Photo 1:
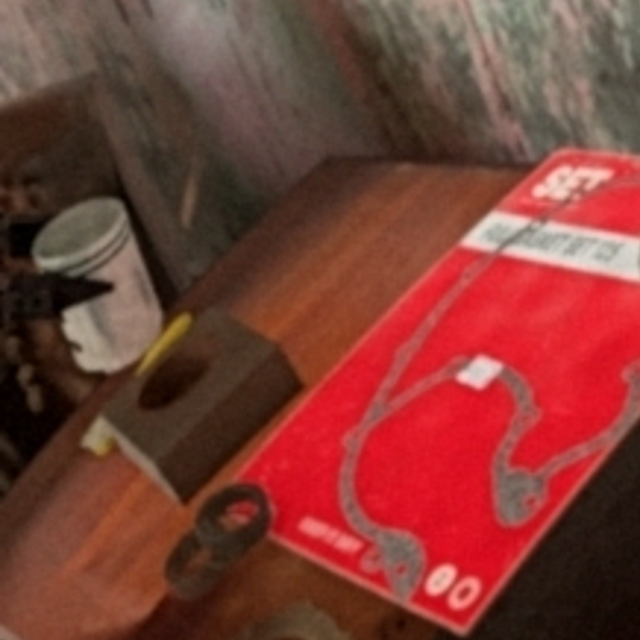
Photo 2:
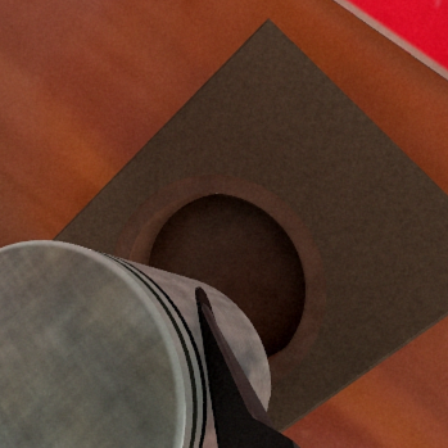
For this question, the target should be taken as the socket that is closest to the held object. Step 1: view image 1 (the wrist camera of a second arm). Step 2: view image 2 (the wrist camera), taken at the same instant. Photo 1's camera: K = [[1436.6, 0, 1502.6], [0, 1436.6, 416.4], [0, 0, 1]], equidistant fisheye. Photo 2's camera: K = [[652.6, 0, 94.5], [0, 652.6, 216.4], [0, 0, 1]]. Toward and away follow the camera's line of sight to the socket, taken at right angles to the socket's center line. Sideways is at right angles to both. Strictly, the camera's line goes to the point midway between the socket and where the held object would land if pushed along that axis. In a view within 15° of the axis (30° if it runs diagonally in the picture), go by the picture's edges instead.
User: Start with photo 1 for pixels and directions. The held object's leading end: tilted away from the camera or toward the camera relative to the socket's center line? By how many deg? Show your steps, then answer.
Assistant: If it were straight, the held object would be seen about 70° from end-on
It's seen about 62° from end-on
Its back end leans 70 - 62 = 8° toward the camera, so its leading end points away from the camera
Answer: Away, 8 degrees

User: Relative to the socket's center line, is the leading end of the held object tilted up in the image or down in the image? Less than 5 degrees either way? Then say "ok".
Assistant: Down

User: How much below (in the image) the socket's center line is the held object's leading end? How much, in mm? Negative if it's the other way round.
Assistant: 16.5

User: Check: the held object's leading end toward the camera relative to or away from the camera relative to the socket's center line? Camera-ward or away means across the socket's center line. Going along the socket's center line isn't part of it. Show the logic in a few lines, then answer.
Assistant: Photo 1: leading end at (120, 339), socket at (176, 374)
Photo 2: leading end at (164, 380), socket at (210, 285)
Let g be the gap along the axis, d the offset away from photo 1's camera, and s the offset downward in photo 1
s ≈ 16.5 mm
In photo 1 it looks 34.9 mm out along the axis: 0.92 g + 0.38 d = 34.9
In photo 2 it looks 21.1 mm out along the axis: 0.33 g + 0.93 d - 0.16 s = 21.1
Solving: g = 32.1 mm, d = 14.1 mm
Answer: Away
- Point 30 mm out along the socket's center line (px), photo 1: (149, 331)
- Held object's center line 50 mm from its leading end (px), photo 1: (89, 260)
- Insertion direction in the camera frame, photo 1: [0.01, 0.73, 0.68]
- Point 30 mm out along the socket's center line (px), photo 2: (175, 299)
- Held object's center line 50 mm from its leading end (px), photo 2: (79, 392)
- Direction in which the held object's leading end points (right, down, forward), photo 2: [0.43, 0.17, 0.89]
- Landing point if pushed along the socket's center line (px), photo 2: (202, 353)
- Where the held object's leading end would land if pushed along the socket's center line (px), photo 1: (149, 385)

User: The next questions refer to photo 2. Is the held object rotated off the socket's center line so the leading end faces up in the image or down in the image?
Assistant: Down
